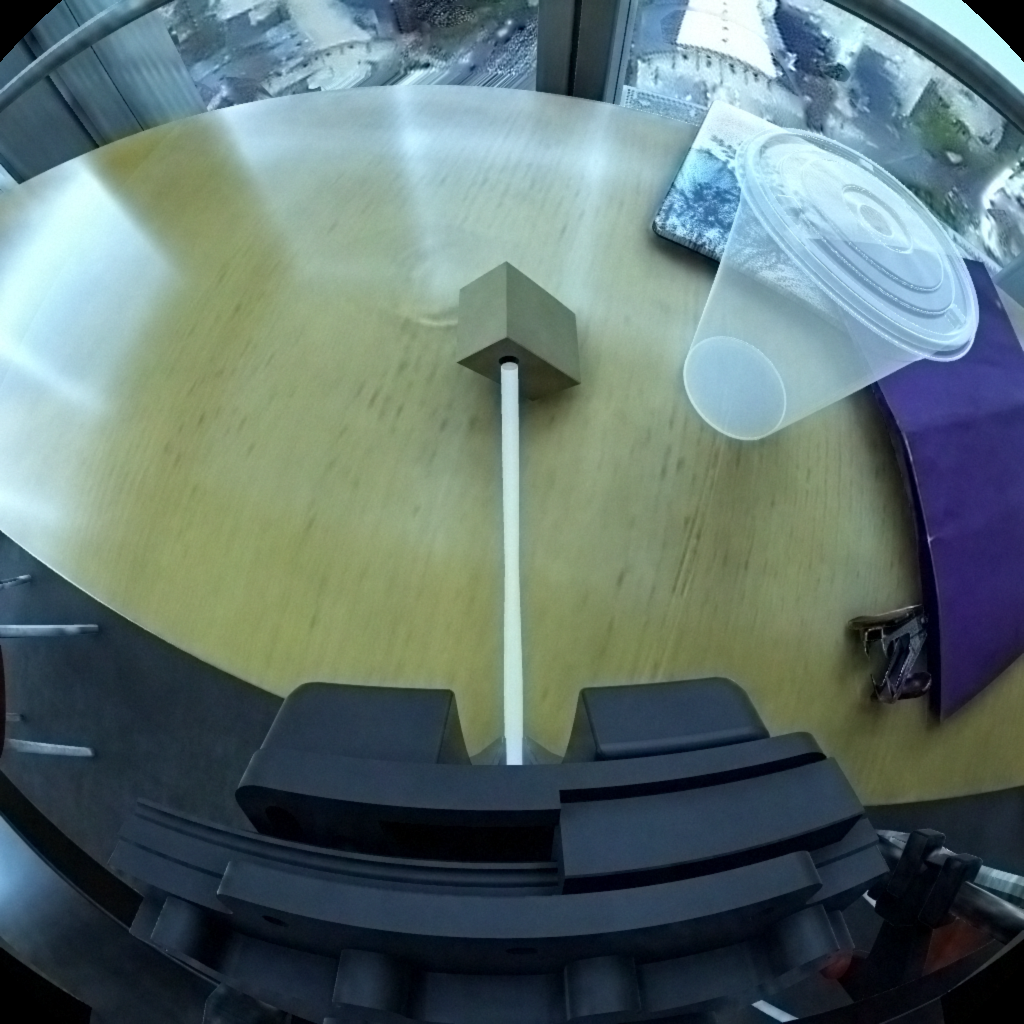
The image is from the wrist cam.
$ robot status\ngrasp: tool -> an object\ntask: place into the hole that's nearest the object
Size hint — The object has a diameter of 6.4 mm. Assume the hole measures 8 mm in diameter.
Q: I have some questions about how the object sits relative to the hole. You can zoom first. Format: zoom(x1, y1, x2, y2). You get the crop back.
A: zoom(470, 340, 570, 440)
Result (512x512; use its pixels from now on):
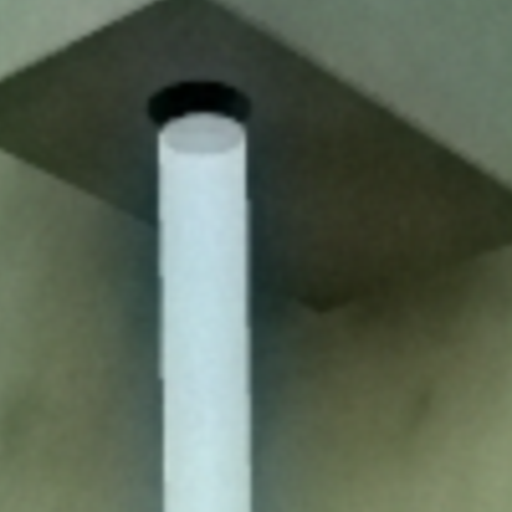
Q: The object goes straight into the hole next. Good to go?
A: Not yet. Move the object 3.2 mm closer to the camera. Then push it straight in.
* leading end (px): [203, 135]
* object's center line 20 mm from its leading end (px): [205, 366]
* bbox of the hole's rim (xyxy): [146, 80, 252, 134]
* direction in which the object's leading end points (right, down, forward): [-0.01, -0.98, 0.22]
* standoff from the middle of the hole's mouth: 0.5 mm
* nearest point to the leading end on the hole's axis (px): [199, 114]
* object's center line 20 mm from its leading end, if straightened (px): [204, 366]
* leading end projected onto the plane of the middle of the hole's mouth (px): [203, 129]
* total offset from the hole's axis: 3.2 mm
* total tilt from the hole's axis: 0 degrees
